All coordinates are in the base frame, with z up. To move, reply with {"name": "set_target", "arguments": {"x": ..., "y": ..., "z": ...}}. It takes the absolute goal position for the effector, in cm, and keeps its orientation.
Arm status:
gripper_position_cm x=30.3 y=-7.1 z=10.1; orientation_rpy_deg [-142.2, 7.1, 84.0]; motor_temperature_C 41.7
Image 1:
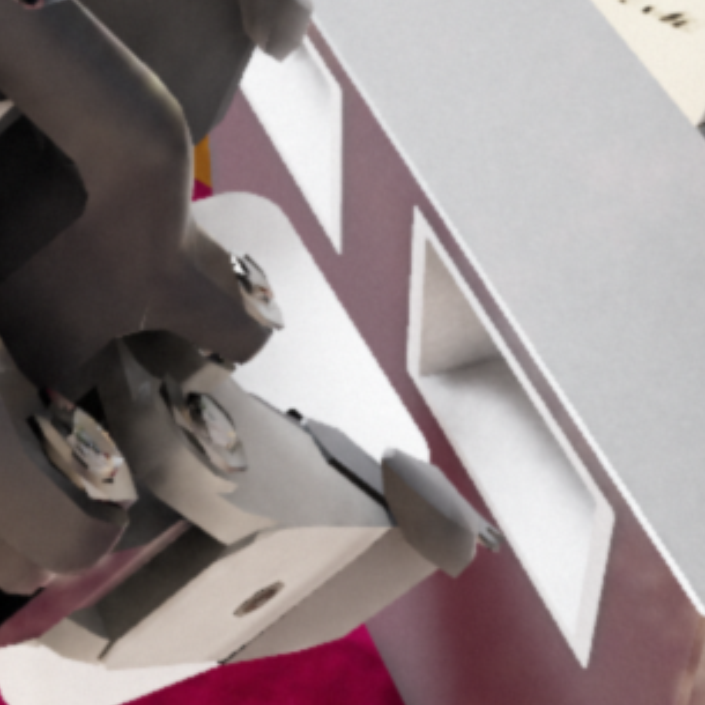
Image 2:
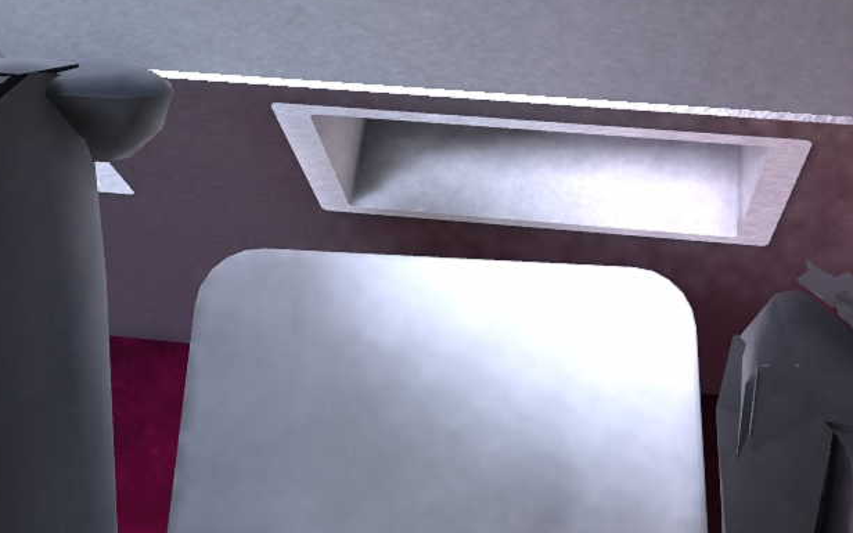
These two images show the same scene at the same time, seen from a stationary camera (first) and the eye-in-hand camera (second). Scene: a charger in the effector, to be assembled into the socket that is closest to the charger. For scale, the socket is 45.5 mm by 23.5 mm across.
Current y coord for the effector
-7.1
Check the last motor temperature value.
41.7 C
